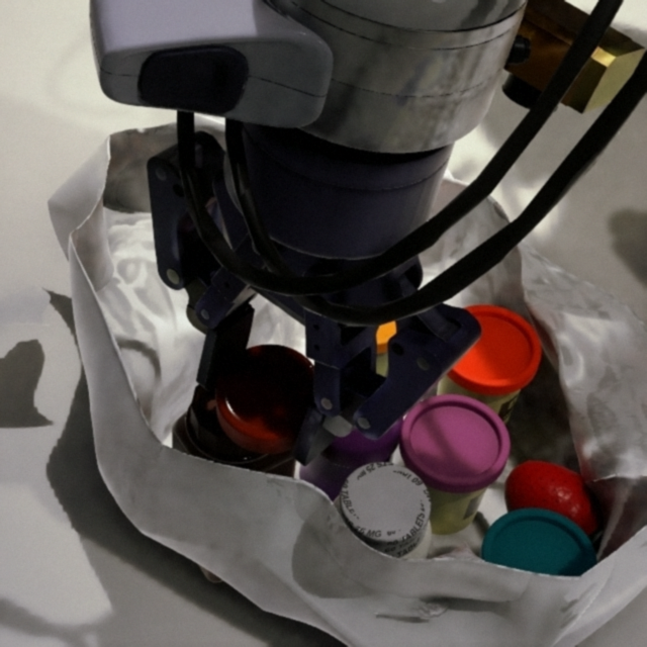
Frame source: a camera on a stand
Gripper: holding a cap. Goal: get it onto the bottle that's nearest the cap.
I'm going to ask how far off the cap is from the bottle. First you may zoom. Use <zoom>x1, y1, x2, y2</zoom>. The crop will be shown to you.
<zoom>160, 310, 400, 550</zoom>
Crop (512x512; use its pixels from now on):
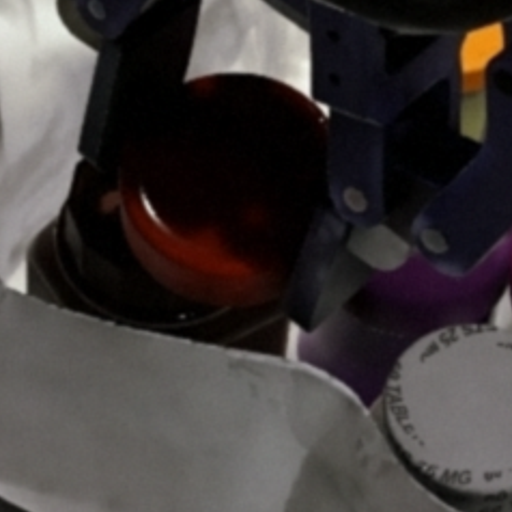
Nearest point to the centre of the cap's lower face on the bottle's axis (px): (164,176)
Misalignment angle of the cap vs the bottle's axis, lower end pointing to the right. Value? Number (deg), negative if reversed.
+4
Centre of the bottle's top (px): (163,198)
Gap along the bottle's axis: 7.1 mm
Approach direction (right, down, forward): [-0.08, 0.63, 0.77]
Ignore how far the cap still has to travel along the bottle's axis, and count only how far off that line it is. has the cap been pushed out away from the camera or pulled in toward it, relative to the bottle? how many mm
pulled in toward the camera, 5.1 mm
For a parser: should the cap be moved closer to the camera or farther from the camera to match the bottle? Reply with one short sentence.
It should be moved farther from the camera.
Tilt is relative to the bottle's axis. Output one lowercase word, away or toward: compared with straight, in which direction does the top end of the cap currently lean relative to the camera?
toward
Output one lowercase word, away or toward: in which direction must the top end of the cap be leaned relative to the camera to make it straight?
away
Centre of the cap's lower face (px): (234,203)
